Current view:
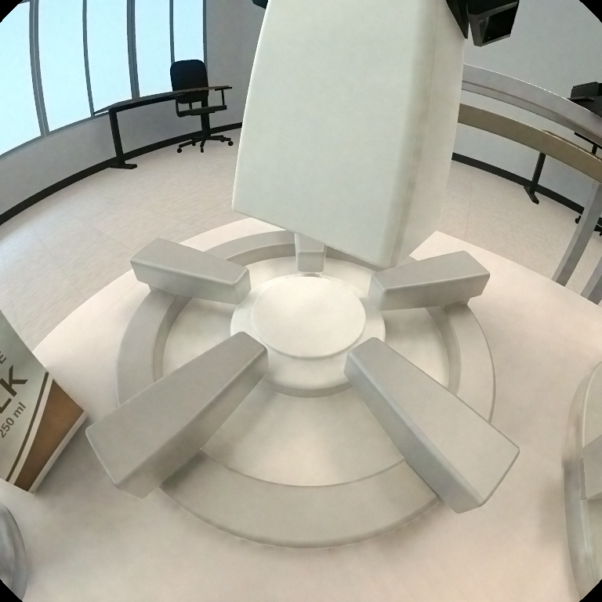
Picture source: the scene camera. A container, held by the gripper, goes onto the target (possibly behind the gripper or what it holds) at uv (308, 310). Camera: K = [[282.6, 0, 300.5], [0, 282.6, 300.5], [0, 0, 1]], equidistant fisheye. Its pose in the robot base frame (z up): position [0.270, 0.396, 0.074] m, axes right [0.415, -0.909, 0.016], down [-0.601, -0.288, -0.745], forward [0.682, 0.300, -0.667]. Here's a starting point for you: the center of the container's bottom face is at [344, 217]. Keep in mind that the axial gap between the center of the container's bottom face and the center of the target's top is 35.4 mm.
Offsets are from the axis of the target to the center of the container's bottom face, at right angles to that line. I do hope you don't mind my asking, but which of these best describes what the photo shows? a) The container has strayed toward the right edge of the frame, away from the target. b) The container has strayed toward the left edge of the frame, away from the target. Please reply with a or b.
a

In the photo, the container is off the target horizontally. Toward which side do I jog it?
The left side

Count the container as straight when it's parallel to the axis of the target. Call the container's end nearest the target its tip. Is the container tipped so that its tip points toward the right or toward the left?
Its tip points toward the left.

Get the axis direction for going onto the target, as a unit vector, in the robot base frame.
[0.00, 0.00, -1.00]

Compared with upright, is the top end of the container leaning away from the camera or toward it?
away

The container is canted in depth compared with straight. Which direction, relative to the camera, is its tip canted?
Toward the camera

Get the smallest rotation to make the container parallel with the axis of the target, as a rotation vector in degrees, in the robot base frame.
[-2, -10, 0]

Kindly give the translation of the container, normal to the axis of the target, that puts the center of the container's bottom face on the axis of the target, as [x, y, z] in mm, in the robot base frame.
[5.1, 9.1, 0.0]

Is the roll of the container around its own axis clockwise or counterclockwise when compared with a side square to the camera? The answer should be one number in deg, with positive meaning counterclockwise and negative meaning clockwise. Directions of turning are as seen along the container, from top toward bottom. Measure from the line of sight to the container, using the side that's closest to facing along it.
-26.3

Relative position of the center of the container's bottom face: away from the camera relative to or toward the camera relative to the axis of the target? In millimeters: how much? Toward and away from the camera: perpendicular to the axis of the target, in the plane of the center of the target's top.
toward, 8 mm

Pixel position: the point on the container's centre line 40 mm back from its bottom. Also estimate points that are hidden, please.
[374, 35]

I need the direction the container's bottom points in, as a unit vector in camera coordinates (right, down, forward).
[-0.12, 0.82, 0.56]

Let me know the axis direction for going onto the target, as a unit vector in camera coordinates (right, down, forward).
[-0.02, 0.75, 0.67]

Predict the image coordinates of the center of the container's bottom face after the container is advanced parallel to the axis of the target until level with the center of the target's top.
[330, 330]
